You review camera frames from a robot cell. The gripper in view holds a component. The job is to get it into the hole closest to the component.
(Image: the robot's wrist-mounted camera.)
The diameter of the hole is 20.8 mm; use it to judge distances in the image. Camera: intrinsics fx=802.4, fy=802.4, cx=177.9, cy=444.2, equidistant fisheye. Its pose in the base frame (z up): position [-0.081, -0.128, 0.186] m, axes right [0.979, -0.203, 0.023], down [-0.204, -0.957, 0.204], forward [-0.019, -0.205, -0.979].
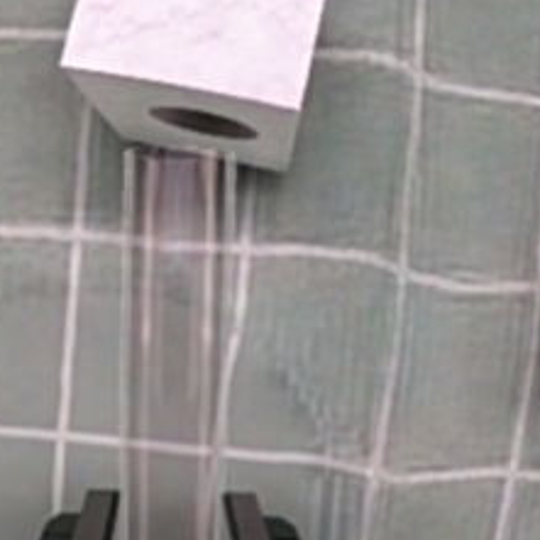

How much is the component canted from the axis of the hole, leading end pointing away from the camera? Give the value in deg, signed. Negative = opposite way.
-1
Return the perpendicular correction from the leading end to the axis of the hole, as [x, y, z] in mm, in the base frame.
[2.6, -1.2, -2.1]
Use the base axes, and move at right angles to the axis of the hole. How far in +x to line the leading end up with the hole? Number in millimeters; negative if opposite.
3
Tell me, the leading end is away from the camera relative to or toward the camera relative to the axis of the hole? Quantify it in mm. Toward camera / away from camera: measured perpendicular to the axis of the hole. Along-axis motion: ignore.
Hard to tell from this view: probably between 5 mm toward and 5 mm away. A closer look or another angle would help.
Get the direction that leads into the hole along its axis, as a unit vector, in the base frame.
[0.41, 0.91, 0.00]
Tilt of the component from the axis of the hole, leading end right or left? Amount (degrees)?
Left, 11°
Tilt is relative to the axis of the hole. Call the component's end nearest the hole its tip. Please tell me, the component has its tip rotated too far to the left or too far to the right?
Too far to the left.
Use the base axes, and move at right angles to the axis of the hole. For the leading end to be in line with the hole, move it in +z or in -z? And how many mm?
Hard to tell from this view: somewhere between 5 mm -z and 5 mm +z. I'd look again from closer, or from another side.
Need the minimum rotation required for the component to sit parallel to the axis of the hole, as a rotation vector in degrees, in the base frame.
[-1, 0, -11]
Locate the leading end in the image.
(180, 152)
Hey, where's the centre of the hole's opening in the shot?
(203, 123)
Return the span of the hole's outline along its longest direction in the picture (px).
113 px
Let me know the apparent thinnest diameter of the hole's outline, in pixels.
22 px
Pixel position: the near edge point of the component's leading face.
(181, 144)
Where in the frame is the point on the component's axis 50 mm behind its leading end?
(173, 423)
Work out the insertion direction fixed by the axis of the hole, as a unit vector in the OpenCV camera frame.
[0.22, -0.96, -0.19]
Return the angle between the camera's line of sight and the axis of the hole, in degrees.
78°
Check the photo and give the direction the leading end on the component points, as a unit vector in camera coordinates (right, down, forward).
[0.03, -0.98, -0.22]
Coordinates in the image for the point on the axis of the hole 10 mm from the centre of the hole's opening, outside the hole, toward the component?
(191, 174)
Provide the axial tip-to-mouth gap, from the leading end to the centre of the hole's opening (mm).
7 mm
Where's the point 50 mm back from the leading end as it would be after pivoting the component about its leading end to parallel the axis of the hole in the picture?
(121, 417)
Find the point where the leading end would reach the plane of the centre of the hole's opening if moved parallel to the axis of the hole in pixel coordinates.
(188, 117)
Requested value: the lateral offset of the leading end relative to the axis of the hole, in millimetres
4 mm
